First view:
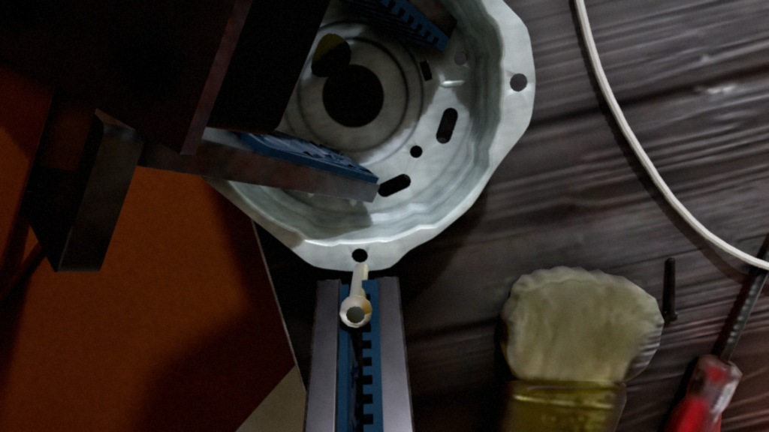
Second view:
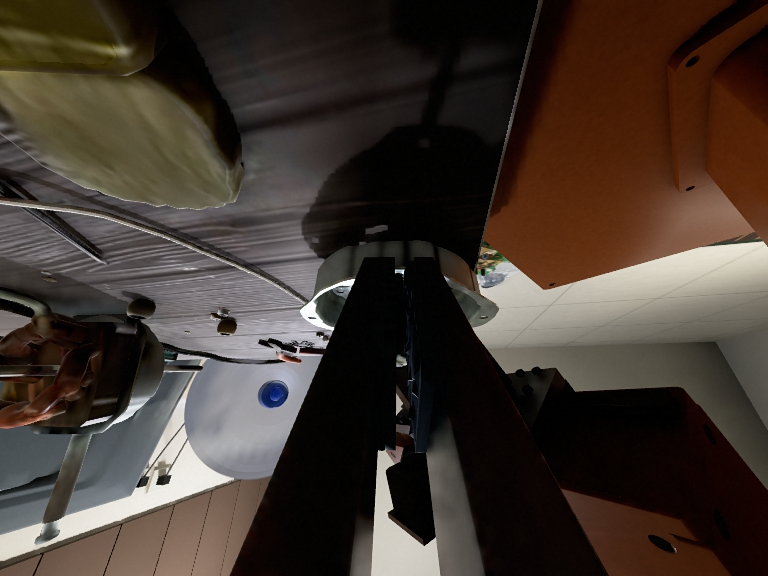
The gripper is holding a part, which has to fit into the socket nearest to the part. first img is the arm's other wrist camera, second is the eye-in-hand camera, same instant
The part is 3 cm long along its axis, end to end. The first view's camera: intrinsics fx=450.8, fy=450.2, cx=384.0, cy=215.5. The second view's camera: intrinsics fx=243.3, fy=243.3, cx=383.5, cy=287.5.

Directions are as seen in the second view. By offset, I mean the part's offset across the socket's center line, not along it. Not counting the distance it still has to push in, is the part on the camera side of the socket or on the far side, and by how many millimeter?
On the camera side, 3 mm.
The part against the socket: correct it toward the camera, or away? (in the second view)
away
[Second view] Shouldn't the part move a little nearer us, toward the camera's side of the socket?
No
